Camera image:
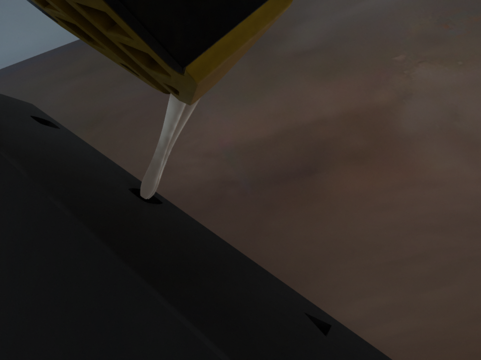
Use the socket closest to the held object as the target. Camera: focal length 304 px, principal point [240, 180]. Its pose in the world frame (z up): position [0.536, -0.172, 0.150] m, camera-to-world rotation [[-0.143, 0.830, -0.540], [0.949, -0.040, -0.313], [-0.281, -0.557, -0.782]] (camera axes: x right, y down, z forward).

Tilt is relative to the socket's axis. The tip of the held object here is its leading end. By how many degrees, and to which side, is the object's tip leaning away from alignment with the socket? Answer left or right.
3.7 degrees, right

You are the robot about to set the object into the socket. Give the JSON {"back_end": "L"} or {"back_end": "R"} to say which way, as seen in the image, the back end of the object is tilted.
{"back_end": "L"}
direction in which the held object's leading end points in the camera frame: [-0.41, 0.90, 0.16]

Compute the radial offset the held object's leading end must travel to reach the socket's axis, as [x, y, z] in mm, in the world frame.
[-1.5, -0.9, -1.4]
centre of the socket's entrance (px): [145, 196]

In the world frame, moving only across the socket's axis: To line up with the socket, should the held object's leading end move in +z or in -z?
-z
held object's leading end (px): [144, 197]
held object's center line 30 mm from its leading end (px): [177, 115]
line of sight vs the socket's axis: 73.4°

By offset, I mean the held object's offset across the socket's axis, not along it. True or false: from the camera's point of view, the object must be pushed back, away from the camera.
True

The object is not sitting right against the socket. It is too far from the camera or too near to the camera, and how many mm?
Too near to the camera, by 2.3 mm.

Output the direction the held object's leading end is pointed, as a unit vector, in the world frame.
[0.71, -0.47, -0.52]

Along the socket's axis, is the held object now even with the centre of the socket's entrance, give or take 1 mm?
yes
